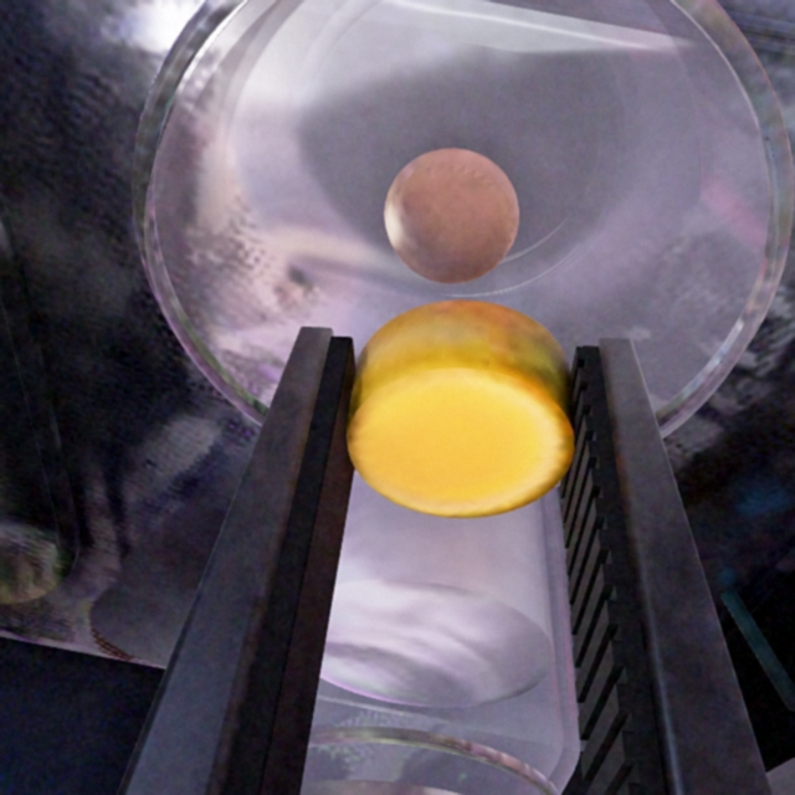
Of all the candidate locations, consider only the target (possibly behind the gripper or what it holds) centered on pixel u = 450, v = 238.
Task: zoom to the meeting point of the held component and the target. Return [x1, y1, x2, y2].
[220, 110, 650, 540]
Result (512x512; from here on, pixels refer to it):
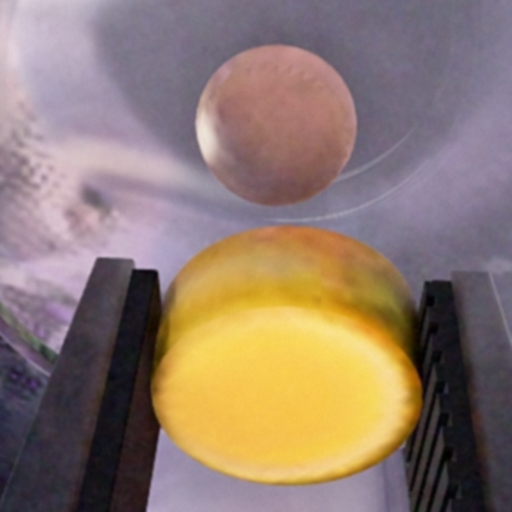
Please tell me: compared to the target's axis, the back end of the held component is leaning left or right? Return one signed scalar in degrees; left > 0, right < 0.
0
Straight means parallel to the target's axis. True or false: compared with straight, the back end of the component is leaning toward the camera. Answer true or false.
false
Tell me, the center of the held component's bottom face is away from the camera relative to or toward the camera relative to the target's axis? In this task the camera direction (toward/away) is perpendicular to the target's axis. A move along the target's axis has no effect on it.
Away
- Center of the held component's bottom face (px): x=287, y=322
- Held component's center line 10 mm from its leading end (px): x=283, y=379
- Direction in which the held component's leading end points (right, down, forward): [0.11, -0.69, 0.72]
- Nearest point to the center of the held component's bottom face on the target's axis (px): x=259, y=273
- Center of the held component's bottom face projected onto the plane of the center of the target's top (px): x=297, y=197
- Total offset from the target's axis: 8 mm
